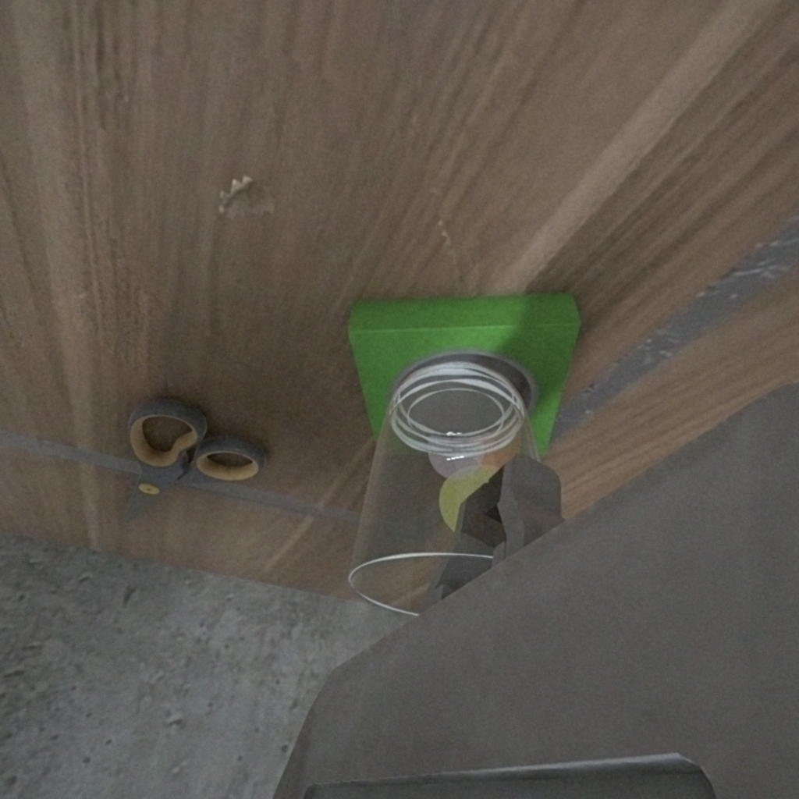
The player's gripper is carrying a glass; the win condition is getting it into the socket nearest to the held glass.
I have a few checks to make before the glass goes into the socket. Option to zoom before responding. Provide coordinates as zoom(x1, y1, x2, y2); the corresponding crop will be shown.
zoom(240, 240, 620, 620)
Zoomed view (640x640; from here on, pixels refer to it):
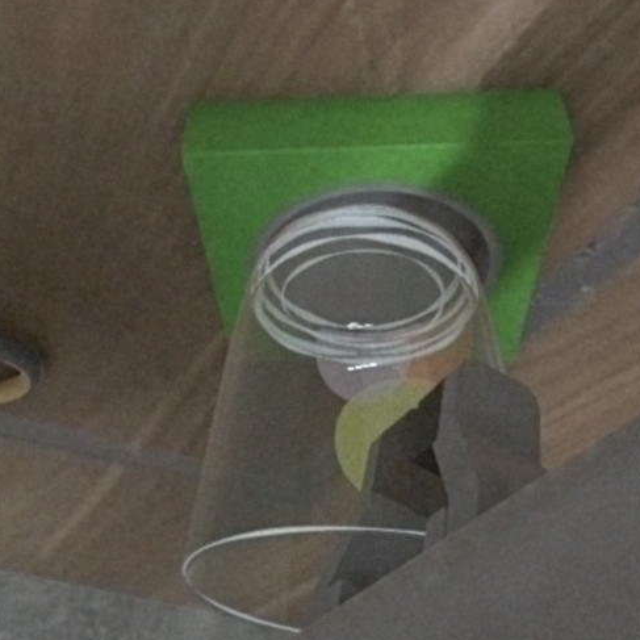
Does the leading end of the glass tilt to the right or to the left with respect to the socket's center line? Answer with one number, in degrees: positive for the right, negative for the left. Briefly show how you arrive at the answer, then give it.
Leading end at (362, 268)
50 mm back along its center line: (362, 426)
If it were straight, that would be at (366, 426)
The difference has a component of 4.0 px to the left
At about 4.1 px/mm, that's 4.0 / 4.1 = 1.0 mm
Its back end leans asin(1.0 / 50) = 1° that way, so its leading end points to the right
=> 1
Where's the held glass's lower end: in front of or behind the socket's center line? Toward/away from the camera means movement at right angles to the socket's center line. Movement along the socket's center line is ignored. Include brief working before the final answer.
Leading end at (362, 268), socket at (374, 271)
Gap along the axis ≈ 1.7 mm
Pushed straight in, it lands at (362, 263)
Its miss has a component of 7.8 px toward the viewer
Scale that way ≈ 2.18 px/mm
Offset = 7.8 / 2.18 = 3.6 mm
=> In front
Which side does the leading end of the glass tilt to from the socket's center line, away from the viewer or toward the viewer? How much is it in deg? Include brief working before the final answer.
Leading end at (362, 268)
50 mm back along its center line: (362, 426)
If it were straight, that would be at (366, 426)
The difference has a component of 0.5 px away from the viewer
At about 1.93 px/mm, that's 0.5 / 1.93 = 0.3 mm
Its back end leans asin(0.3 / 50) = 0° that way
=> 0°
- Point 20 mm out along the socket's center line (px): (376, 327)
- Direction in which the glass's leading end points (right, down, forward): [0.08, -0.78, 0.62]
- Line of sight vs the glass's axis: 51°
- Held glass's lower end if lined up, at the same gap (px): (374, 275)
